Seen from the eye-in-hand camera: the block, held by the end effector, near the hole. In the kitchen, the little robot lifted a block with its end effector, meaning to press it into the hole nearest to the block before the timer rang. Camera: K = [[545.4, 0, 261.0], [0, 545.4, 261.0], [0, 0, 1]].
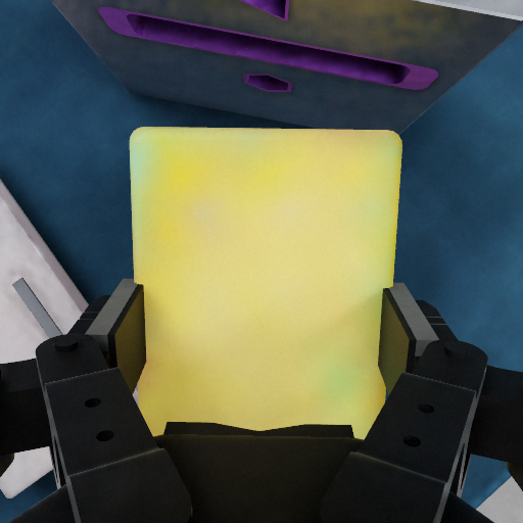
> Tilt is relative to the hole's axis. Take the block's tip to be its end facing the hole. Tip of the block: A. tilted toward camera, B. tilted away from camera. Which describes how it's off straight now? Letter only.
A

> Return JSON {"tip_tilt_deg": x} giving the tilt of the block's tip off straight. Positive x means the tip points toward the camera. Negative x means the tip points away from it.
{"tip_tilt_deg": 12}

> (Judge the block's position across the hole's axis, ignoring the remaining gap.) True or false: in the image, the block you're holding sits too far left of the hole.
False

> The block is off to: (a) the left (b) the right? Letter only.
b

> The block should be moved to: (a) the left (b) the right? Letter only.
a

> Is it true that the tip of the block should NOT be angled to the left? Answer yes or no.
yes

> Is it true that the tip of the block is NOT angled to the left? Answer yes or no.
no
